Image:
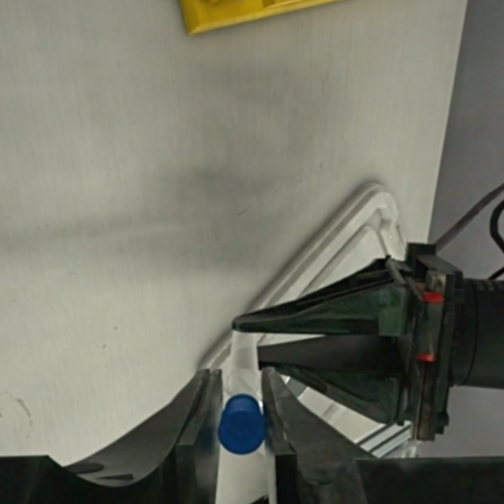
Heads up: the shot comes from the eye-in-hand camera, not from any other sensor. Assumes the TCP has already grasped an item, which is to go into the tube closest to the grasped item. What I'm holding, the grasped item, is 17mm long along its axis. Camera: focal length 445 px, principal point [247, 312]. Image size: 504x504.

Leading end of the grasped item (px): [242, 408]
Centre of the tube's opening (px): [243, 383]
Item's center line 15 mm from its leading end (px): [241, 430]
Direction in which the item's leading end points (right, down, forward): [0.01, -0.18, 0.98]
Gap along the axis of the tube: 29.3 mm
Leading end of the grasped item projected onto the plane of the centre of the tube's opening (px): [243, 372]
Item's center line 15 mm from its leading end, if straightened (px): [242, 433]

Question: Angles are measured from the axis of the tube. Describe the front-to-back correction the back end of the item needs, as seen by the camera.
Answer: Leaning away from the camera

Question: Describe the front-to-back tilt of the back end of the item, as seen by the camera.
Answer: Leaning toward the camera

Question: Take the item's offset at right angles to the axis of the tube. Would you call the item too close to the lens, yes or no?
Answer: Yes

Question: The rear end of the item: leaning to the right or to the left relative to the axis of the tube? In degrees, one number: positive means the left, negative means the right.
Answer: 1
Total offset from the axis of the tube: 4.6 mm
